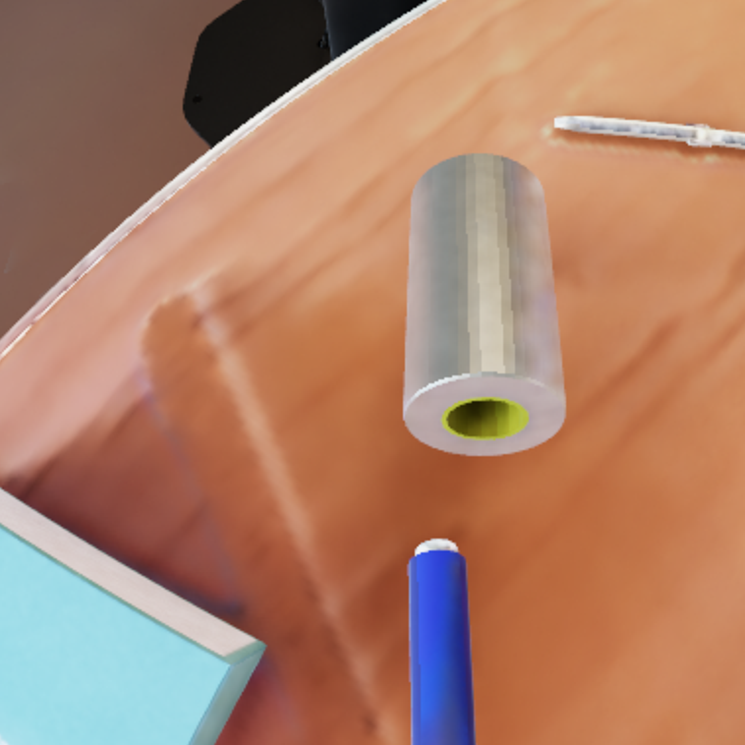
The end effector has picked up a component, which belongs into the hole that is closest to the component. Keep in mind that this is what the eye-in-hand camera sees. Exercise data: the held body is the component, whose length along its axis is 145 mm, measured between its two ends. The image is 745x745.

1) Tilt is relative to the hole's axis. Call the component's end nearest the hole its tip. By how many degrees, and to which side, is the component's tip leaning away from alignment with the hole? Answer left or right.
2 degrees, left
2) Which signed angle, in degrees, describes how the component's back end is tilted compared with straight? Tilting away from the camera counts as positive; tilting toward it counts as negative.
-7°
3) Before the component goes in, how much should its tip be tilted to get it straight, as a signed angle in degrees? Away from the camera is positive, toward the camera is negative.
-7°
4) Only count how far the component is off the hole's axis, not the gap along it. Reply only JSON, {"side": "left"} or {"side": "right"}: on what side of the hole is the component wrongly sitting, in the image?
{"side": "left"}
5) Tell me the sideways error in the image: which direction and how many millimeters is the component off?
Left, 8.2 mm
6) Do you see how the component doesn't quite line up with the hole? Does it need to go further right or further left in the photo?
It needs to go further right.
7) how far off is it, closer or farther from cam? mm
farther, 3.6 mm
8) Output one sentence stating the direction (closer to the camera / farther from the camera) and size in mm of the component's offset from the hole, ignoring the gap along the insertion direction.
The component is 3.6 mm farther from the camera.
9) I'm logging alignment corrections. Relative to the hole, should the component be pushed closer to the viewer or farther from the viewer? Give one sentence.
It should be pushed closer to the viewer.
